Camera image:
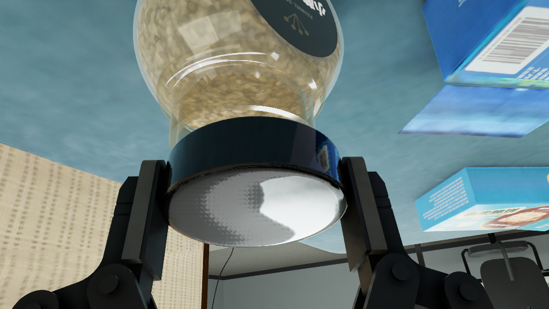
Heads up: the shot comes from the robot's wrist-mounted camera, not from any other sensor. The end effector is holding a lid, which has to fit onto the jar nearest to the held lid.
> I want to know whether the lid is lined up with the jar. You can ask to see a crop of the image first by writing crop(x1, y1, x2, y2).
crop(110, 20, 390, 300)
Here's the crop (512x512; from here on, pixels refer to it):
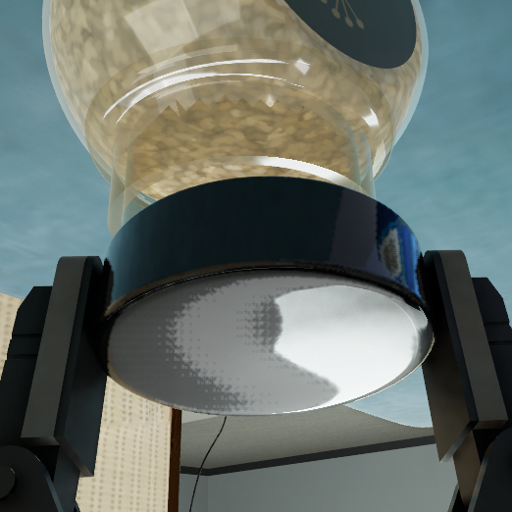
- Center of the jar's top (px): [245, 231]
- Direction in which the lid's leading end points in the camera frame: [-0.06, -0.81, 0.58]
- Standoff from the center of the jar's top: 14 mm
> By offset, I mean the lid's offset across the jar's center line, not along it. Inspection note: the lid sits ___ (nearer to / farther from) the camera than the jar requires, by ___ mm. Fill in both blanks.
Nearer to, 5 mm
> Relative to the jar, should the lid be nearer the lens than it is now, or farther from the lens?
Farther
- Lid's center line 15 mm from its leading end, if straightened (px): [268, 346]
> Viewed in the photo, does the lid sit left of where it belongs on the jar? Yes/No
No
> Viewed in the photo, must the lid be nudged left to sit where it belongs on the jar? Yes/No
Yes
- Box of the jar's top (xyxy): [109, 156, 378, 282]
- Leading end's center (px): [265, 278]
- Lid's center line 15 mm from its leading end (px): [267, 341]
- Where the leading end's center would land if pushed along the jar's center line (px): [263, 219]
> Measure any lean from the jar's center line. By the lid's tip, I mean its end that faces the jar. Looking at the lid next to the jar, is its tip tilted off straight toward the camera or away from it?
Its tip is tilted off away from the camera.
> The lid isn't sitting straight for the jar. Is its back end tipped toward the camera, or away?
Toward
